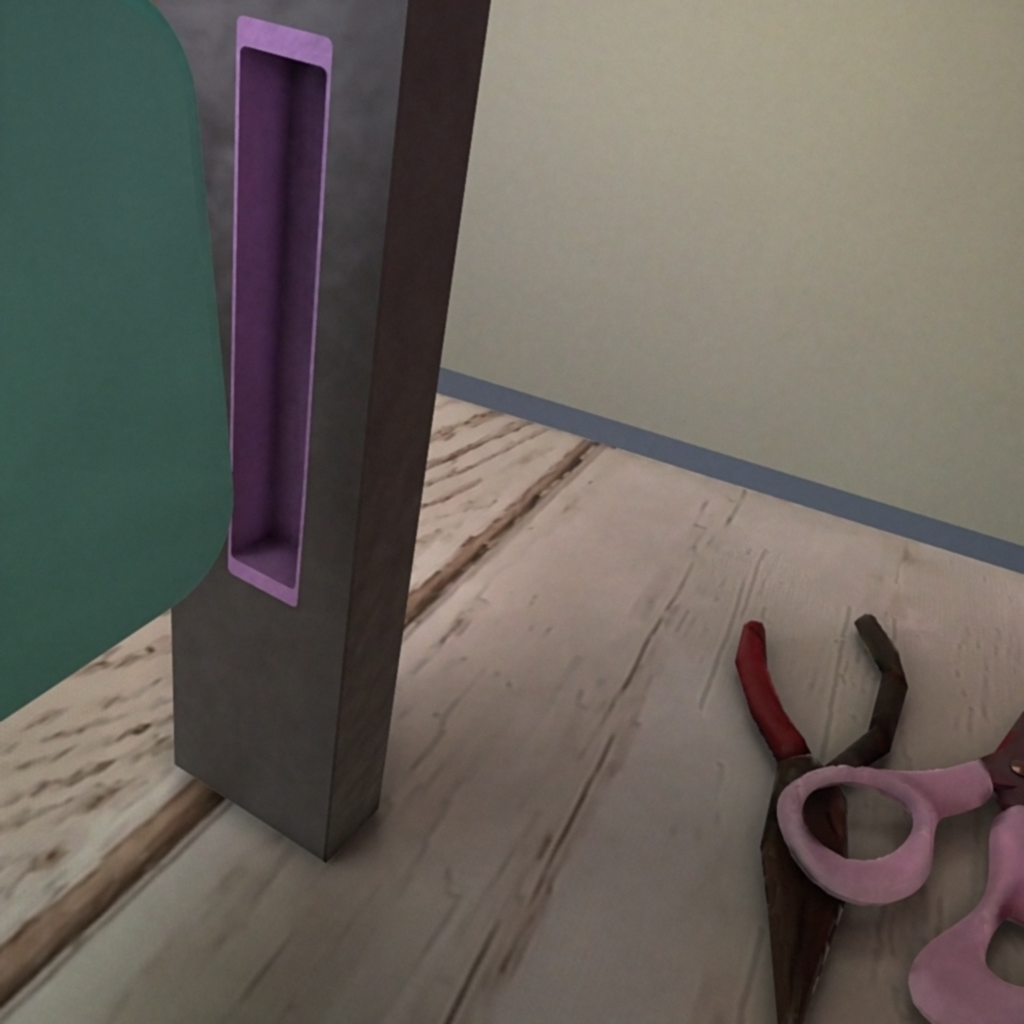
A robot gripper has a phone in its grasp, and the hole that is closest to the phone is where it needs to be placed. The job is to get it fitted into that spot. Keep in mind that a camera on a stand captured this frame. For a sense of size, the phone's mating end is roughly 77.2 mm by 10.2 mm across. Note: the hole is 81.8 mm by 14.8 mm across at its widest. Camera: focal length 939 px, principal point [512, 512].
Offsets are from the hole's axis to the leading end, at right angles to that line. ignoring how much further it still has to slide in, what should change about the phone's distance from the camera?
make it farther
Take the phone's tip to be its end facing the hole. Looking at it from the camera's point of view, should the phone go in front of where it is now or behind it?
behind
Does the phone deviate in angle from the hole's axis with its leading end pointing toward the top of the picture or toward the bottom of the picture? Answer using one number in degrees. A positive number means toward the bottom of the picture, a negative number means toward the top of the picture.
-5
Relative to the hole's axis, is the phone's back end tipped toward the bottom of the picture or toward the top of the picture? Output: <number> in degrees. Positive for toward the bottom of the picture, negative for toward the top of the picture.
5
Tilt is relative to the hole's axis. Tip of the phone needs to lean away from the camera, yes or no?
Yes
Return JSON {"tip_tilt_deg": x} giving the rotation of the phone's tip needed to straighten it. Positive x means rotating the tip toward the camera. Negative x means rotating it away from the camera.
{"tip_tilt_deg": -5}
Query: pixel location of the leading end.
[192, 310]
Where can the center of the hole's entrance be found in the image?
[271, 353]
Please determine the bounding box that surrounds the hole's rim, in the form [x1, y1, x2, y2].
[230, 44, 329, 591]
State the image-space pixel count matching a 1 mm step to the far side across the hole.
4.7
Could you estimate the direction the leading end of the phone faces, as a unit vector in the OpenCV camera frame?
[0.54, -0.46, 0.70]
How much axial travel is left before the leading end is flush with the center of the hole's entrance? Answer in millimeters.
19.5 mm
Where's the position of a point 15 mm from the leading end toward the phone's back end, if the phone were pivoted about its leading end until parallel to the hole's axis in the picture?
[92, 337]
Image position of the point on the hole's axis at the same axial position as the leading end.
[171, 389]
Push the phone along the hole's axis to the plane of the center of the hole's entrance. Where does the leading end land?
[296, 281]
